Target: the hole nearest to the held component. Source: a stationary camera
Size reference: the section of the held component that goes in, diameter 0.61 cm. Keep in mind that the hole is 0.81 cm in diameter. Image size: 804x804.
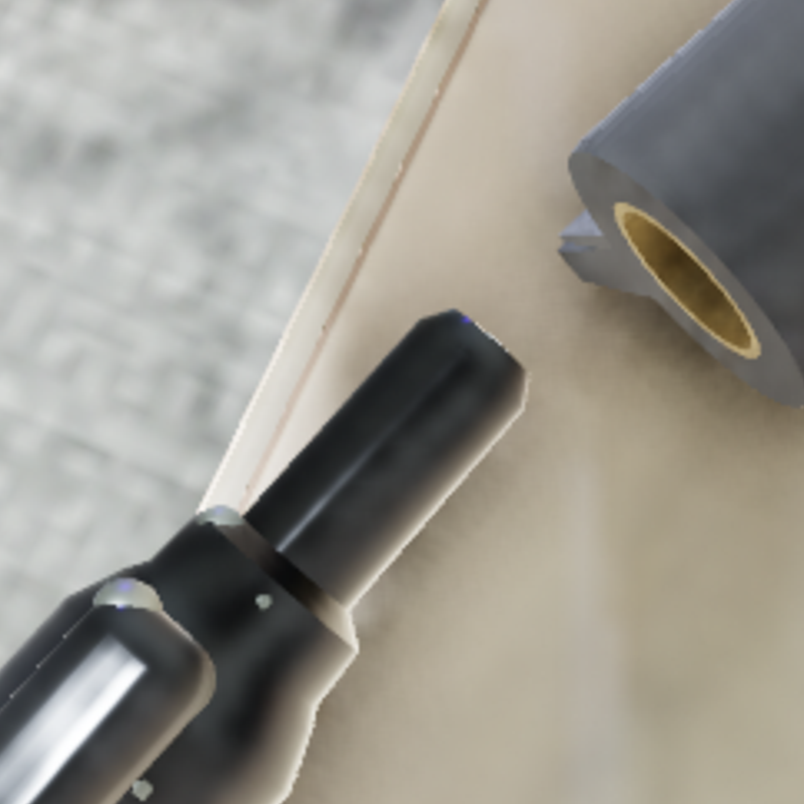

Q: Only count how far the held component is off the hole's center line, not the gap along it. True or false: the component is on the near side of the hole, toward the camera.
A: True
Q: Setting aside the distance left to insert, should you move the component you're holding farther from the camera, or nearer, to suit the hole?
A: Farther
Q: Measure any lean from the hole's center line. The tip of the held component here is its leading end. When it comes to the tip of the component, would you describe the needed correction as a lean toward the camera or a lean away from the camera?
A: Away
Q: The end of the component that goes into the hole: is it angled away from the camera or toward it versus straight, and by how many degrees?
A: Toward the camera, 6.0°
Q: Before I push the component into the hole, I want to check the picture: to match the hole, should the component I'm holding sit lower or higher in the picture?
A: lower
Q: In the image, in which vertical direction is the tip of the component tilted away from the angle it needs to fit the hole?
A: Up
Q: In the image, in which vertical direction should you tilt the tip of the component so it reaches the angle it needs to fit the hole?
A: Down
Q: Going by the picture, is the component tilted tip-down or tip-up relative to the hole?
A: tip-up
